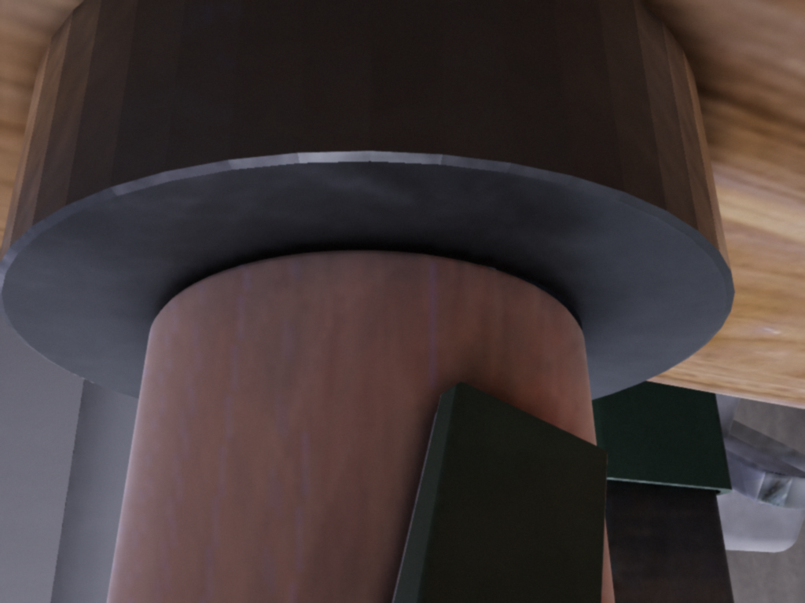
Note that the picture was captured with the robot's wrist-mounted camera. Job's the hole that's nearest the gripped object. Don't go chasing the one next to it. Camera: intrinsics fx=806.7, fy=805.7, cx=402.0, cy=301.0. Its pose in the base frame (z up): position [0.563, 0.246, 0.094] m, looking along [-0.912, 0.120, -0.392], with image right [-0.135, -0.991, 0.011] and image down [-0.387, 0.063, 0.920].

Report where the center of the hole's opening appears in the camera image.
(370, 346)

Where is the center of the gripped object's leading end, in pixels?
(369, 358)

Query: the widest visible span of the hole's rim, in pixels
428 px

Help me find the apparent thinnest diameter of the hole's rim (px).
150 px

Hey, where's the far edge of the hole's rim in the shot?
(370, 403)

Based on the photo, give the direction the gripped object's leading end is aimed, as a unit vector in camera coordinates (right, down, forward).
[0.00, -0.89, 0.46]

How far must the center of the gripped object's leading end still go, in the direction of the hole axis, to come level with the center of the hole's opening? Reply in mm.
4.9 mm

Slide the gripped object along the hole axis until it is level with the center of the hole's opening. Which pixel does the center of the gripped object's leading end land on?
(369, 333)

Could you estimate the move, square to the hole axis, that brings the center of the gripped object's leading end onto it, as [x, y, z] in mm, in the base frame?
[-6.8, 0.9, 0.0]

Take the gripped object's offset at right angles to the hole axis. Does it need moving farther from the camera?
Yes.

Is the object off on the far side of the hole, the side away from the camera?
No

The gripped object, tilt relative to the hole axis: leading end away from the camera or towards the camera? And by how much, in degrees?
Away, 4.4°

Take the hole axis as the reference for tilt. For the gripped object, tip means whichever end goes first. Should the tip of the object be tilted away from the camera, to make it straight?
No

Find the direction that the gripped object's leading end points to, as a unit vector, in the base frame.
[-0.08, 0.00, -1.00]

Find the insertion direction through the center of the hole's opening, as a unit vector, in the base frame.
[0.00, 0.00, -1.00]

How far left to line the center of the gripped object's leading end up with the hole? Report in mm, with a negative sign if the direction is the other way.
-0.3

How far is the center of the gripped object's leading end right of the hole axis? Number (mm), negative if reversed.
-0.3

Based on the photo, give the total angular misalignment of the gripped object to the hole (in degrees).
4.4°
